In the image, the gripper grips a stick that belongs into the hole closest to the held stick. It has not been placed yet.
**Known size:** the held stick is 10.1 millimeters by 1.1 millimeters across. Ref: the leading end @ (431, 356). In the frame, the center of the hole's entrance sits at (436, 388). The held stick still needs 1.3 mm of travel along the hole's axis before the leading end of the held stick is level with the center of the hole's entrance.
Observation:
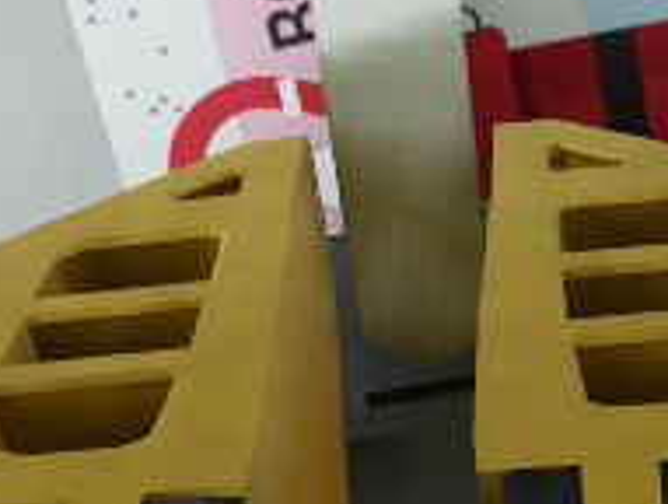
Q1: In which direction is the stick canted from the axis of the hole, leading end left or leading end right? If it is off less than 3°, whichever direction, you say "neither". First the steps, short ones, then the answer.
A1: Leading end at (431, 356)
30 mm back along its center line: (386, 10)
If it were straight, that would be at (354, 19)
The difference has a component of 33.0 px right
At about 14.72 px/mm, that's 33.0 / 14.72 = 2.2 mm
Its rear end leans asin(2.2 / 30) = 4° that way, so its leading end points left
Answer: left
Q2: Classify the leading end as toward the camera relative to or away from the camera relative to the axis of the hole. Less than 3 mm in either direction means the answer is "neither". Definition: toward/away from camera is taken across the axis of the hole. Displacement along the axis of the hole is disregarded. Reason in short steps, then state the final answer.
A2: Leading end at (431, 356), hole at (436, 388)
Gap along the axis ≈ 1.3 mm
Pushed straight in, it lands at (433, 369)
Its miss has a component of 19.4 px away from the camera
Scale that way ≈ 8.4 px/mm
Offset = 19.4 / 8.4 = 2.3 mm
Answer: neither
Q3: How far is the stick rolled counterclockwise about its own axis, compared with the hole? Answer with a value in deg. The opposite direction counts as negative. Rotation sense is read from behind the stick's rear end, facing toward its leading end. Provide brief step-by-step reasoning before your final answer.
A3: Across its leading end, its midline runs from (383, 362) to (478, 350)
Matched to the hole, that would run from (383, 362) to (478, 350)
So it's rolled about 0°
Answer: 0
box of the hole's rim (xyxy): [364, 368, 509, 409]
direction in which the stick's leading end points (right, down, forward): [0.14, 0.81, 0.57]
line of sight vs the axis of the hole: 51°
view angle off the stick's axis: 52°
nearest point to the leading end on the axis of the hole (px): (433, 375)
